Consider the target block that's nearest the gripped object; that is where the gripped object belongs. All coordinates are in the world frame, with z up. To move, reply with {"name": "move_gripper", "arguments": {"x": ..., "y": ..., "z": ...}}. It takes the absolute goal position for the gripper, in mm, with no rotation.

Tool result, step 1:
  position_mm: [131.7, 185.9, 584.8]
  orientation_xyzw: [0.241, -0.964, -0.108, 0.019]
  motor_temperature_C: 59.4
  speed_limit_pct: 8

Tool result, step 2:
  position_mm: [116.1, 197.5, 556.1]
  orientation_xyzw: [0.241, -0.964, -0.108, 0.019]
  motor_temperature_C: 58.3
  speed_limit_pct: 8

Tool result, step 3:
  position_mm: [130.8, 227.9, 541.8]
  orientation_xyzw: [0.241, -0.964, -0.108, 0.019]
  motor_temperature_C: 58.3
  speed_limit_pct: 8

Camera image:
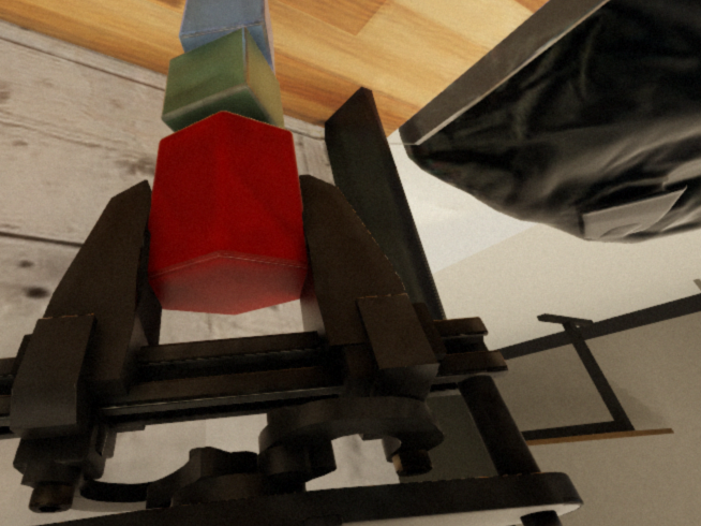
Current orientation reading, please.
[0.241, -0.964, -0.108, 0.019]
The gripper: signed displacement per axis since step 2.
[14.7, 30.4, -14.3]
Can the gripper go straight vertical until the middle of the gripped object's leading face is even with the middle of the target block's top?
{"name": "move_gripper", "arguments": {"x": 130.8, "y": 227.9, "z": 534.3}}
